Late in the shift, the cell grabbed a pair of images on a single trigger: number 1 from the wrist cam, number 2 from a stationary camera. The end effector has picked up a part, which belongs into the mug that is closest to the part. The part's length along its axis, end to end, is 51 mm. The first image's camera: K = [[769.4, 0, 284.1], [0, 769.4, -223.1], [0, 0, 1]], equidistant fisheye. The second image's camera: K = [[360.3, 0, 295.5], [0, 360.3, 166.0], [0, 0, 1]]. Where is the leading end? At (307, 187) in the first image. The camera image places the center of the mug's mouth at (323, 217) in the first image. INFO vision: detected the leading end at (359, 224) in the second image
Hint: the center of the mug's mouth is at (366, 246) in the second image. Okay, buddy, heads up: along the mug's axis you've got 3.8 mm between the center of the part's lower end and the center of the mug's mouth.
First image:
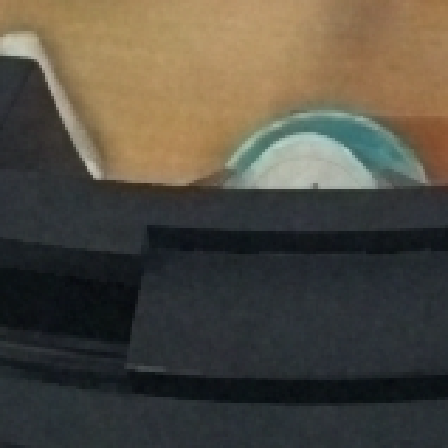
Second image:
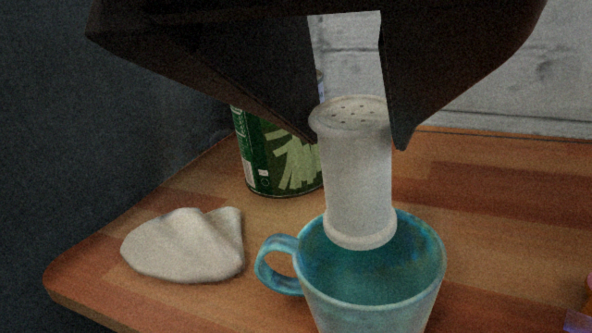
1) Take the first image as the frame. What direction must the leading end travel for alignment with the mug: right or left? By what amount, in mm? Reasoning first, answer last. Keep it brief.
Leading end at (307, 187), mug at (323, 217)
Gap along the axis ≈ 3.8 mm
Pushed straight in, it lands at (307, 187)
Its miss has a component of 16.3 px left
Scale that way ≈ 3.82 px/mm
Offset = 16.3 / 3.82 = 4.3 mm
Final answer: 4.3 mm right

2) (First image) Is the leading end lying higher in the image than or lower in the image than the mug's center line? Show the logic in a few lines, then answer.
Leading end at (307, 187), mug at (323, 217)
Gap along the axis ≈ 3.8 mm
Pushed straight in, it lands at (307, 187)
Its miss has a component of 30.2 px toward the top of the picture
Scale that way ≈ 3.62 px/mm
Offset = 30.2 / 3.62 = 8.3 mm
Final answer: higher

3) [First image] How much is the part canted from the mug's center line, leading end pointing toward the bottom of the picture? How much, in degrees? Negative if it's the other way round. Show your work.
Leading end at (307, 187)
10 mm back along its center line: (306, 191)
If it were straight, that would be at (306, 188)
The difference has a component of 3.7 px toward the bottom of the picture
At about 3.88 px/mm, that's 3.7 / 3.88 = 1.0 mm
Its back end leans asin(1.0 / 10) = 6° that way, so its leading end points toward the top of the picture
Final answer: -6
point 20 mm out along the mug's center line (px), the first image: (324, 221)
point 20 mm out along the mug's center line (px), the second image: (364, 205)
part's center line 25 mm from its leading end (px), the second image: (356, 175)
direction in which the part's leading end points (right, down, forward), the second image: [0.14, 0.82, 0.55]
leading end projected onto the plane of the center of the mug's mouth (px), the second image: (359, 231)

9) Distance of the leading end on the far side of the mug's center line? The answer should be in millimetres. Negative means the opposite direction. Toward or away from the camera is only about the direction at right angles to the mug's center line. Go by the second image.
+9.1
